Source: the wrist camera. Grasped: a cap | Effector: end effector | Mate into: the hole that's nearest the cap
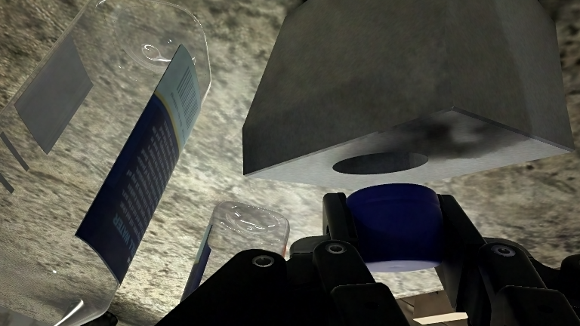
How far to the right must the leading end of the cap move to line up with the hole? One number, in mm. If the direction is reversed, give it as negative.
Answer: -2.4
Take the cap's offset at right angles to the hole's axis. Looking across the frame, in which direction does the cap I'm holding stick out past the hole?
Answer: To the right.
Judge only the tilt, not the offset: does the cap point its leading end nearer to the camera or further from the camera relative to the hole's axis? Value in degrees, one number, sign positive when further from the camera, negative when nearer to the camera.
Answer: 7.3
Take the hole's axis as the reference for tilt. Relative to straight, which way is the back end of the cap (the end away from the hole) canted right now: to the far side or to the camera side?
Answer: Camera side
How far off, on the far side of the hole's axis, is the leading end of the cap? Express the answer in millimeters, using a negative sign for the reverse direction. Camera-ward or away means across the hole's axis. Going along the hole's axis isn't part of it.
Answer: -0.7
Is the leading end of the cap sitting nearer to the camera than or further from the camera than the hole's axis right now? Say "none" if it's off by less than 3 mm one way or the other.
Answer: none
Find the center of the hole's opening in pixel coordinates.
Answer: (379, 164)
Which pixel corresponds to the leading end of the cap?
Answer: (389, 195)
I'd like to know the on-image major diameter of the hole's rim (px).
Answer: 96 px
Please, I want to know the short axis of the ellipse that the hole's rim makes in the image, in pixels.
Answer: 21 px
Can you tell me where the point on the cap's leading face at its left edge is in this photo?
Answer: (345, 199)
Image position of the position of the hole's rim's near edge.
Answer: (378, 153)
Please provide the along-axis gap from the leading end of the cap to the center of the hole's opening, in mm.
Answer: 11.1 mm
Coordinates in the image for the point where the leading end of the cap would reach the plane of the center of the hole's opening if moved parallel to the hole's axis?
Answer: (386, 163)
